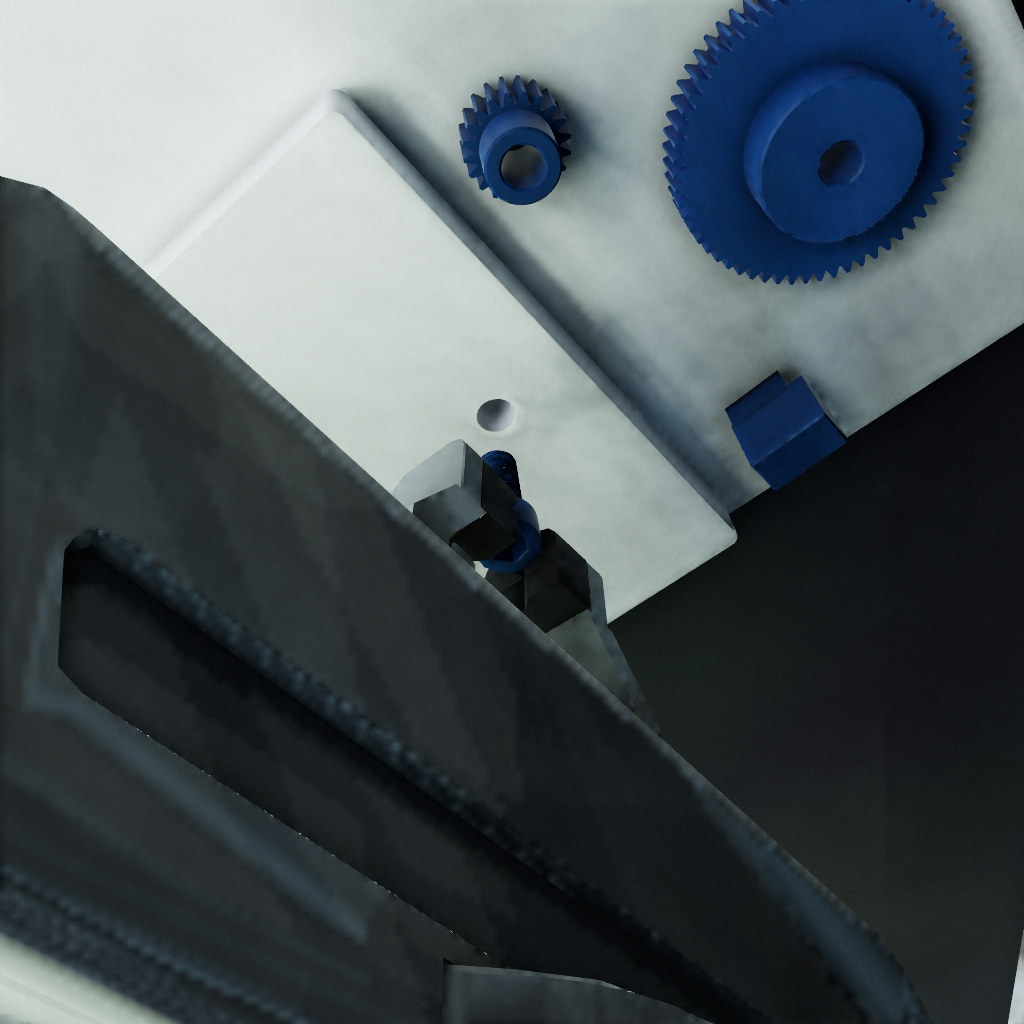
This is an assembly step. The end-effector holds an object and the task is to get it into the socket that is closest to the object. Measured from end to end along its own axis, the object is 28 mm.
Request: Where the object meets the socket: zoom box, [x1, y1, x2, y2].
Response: [360, 290, 570, 500]
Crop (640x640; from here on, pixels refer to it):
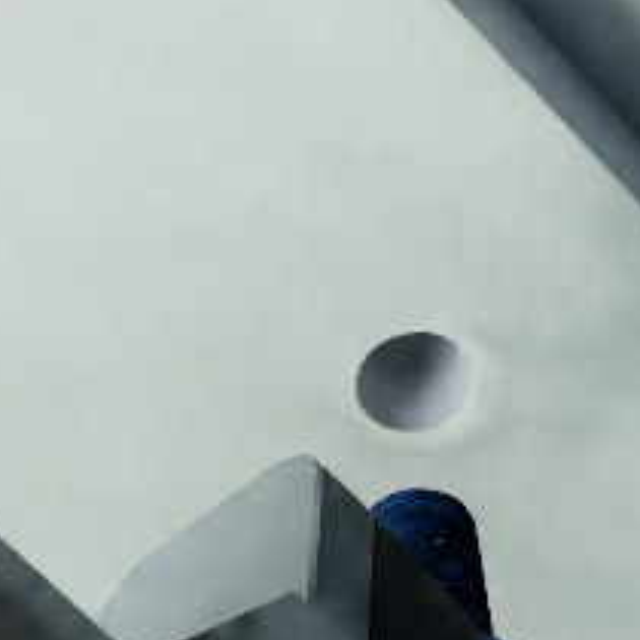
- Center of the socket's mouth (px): [416, 383]
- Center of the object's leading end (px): [416, 534]
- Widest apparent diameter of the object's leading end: 121 px
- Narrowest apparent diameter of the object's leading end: 101 px
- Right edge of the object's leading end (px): [476, 524]
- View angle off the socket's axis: 34.3°
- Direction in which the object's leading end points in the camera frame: [-0.08, -0.57, 0.82]
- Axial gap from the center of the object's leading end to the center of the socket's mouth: 30 mm
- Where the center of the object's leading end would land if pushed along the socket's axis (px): [376, 295]

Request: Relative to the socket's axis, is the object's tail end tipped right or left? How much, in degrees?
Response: Left, 1.0°

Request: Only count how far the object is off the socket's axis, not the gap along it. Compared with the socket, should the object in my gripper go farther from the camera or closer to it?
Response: It should go farther from the camera.

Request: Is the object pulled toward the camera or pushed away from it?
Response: pulled

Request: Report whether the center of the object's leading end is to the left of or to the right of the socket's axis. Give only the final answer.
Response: Left

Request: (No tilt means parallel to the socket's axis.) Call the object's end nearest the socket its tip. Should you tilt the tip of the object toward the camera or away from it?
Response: toward
